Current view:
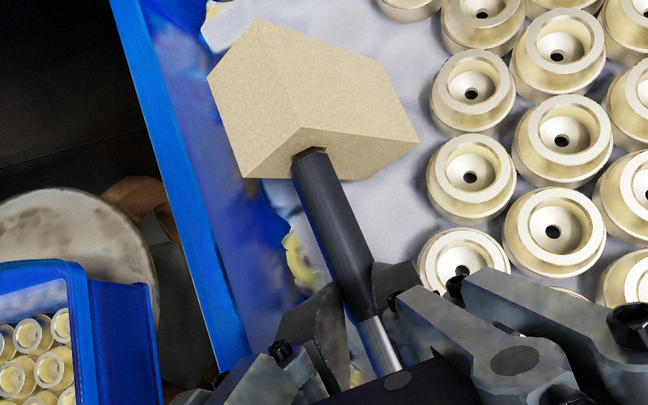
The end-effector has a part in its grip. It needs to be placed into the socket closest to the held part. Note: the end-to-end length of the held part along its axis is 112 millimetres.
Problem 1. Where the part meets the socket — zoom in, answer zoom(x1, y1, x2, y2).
zoom(180, 110, 390, 320)
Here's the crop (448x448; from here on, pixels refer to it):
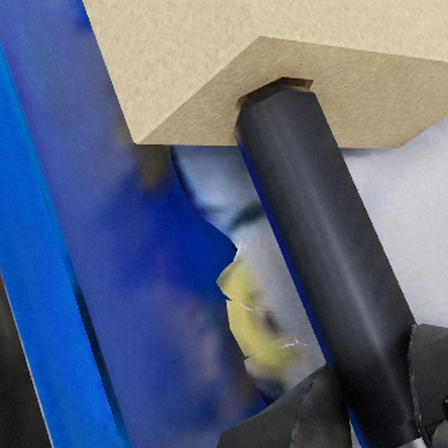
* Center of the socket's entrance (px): [271, 100]
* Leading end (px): [269, 103]
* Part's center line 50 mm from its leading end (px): [375, 353]
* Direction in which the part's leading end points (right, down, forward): [-0.37, -0.88, 0.30]
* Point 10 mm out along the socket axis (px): [291, 146]
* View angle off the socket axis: 67 degrees
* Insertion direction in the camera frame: [-0.37, -0.89, 0.29]
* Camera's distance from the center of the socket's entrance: 18.7 cm
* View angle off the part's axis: 67 degrees
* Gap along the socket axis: 1.2 mm
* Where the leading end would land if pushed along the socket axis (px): [267, 97]
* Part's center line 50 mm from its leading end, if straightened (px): [373, 354]
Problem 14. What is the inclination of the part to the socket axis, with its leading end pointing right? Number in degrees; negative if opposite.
-1
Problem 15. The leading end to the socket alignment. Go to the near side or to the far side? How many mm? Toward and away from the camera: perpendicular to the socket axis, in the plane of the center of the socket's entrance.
Far side, 1.9 mm
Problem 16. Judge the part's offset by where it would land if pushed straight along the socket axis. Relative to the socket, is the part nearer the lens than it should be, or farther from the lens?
Nearer
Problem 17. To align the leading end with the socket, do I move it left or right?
Right
